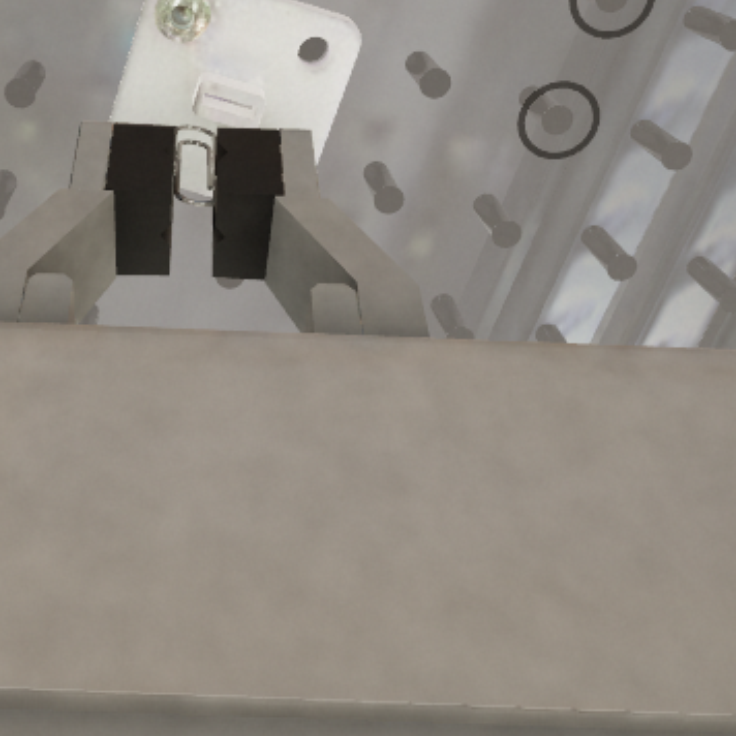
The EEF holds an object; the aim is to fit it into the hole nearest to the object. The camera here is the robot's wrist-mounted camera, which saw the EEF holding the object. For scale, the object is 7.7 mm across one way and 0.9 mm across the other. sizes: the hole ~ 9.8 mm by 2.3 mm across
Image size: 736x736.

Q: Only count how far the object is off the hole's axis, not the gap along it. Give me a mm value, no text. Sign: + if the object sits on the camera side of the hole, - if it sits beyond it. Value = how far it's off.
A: -2.5
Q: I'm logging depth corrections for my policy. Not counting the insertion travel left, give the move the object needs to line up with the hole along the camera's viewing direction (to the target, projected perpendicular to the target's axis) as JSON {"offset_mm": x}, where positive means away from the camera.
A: {"offset_mm": -2.5}
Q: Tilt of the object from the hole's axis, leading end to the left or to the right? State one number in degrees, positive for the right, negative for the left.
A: 0
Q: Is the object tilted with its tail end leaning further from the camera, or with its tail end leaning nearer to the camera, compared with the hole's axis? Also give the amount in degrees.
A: 0°
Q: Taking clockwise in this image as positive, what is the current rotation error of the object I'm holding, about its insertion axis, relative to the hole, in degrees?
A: -7°
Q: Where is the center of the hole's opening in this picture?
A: (229, 106)
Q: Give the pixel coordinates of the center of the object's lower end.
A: (194, 127)
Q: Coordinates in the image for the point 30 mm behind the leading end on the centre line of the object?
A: (193, 191)
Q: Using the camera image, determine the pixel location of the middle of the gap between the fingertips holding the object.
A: (195, 151)
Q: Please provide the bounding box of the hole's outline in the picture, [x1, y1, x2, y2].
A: [201, 92, 256, 119]
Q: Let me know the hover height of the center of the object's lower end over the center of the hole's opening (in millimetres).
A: 3.7 mm
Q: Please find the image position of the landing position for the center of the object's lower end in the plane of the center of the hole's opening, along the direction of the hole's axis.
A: (195, 120)
